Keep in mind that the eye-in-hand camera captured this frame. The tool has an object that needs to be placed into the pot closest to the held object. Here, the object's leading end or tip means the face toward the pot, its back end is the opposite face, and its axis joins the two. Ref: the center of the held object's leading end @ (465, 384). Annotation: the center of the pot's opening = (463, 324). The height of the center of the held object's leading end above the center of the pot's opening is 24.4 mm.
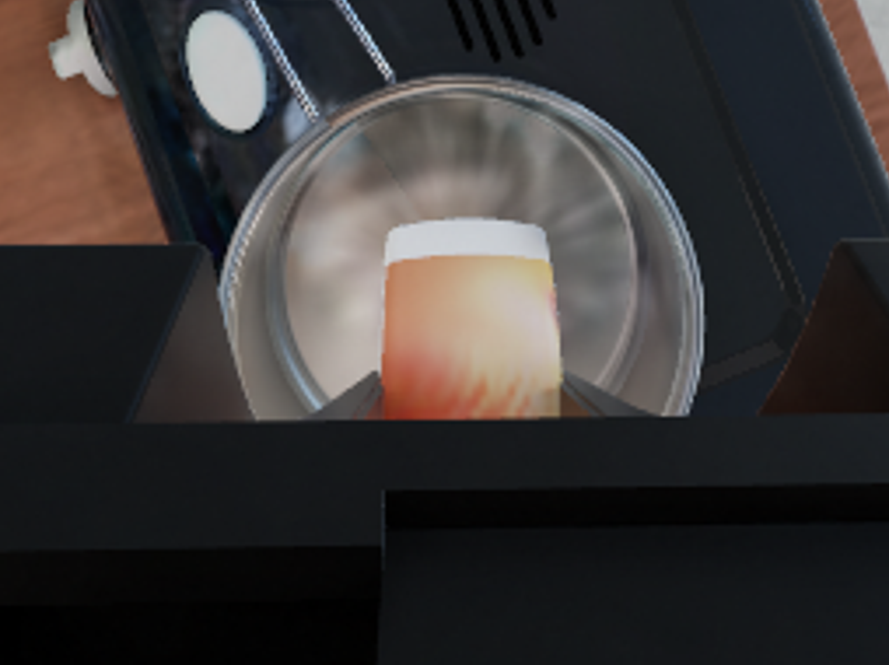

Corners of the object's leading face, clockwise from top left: (387, 217), (543, 215), (545, 552), (386, 557)
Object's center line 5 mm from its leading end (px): (466, 399)
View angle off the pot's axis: 21.3 degrees
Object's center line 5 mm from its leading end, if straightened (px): (466, 398)
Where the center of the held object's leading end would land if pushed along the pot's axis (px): (463, 327)

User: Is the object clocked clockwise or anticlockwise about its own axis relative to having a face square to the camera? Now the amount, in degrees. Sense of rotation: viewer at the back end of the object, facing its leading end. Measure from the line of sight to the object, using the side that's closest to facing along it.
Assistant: 3.4 degrees clockwise

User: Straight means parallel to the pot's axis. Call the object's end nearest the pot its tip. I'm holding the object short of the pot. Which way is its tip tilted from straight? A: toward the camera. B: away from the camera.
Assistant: A

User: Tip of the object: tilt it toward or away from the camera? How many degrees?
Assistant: Away, 2.8°

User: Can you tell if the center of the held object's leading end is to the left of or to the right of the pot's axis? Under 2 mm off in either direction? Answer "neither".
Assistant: neither
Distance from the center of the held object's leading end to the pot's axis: 0.5 mm
